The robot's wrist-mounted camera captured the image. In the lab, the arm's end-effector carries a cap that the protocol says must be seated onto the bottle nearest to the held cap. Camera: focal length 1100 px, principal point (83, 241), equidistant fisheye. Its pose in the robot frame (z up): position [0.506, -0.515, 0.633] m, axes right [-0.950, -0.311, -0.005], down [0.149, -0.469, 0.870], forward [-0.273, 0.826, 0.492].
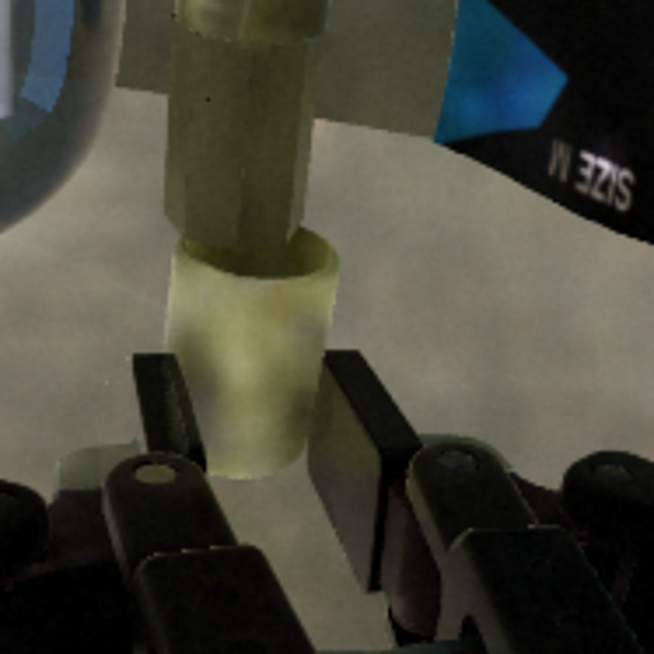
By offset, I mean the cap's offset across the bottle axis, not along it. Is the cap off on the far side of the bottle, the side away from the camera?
No

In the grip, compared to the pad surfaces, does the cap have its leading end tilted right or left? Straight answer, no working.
right

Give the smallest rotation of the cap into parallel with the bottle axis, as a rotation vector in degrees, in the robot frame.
[-4, -3, 0]

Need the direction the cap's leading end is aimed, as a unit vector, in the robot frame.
[-0.05, 0.07, -1.00]

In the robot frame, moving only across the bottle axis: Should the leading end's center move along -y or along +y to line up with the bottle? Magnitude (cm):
0.42 cm +y

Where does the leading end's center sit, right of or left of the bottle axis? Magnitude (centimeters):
0.41 cm right

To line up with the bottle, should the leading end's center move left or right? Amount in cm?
0.41 cm left

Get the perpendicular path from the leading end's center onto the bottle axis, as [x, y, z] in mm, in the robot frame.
[2.4, 4.2, 0.0]
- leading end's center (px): (258, 245)
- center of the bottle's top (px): (233, 216)
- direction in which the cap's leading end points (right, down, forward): [0.03, -0.91, -0.42]
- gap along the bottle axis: 0.30 cm
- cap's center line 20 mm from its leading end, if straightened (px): (247, 355)
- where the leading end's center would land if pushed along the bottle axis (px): (260, 227)
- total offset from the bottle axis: 0.49 cm
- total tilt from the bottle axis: 5°
